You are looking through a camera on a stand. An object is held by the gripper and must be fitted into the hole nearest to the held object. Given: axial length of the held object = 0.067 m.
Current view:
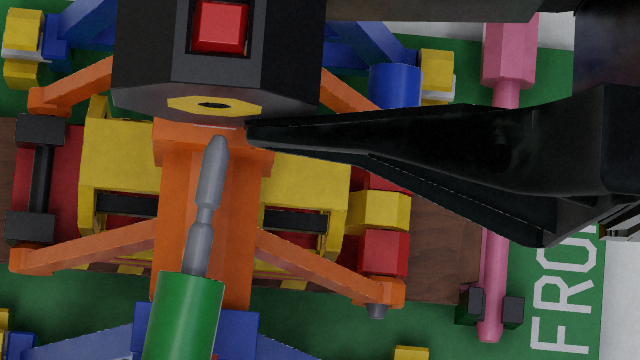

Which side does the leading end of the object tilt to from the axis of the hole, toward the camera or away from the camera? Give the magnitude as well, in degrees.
Toward, 1°
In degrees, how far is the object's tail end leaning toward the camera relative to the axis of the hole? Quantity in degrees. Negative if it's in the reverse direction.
-1
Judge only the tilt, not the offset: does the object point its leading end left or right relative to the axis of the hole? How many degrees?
Right, 7°
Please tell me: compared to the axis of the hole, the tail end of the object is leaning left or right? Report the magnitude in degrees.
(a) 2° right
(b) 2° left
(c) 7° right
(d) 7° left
d
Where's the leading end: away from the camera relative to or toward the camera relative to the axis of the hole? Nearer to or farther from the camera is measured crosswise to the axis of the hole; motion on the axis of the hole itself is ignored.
Toward
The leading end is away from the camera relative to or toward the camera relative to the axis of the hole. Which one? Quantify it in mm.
Toward, 7.0 mm
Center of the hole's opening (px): (214, 106)
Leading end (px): (220, 135)
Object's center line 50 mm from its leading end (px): (178, 349)
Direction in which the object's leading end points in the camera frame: [0.18, -0.97, 0.14]
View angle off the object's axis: 81°
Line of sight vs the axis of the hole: 79°
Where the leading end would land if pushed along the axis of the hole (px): (222, 100)
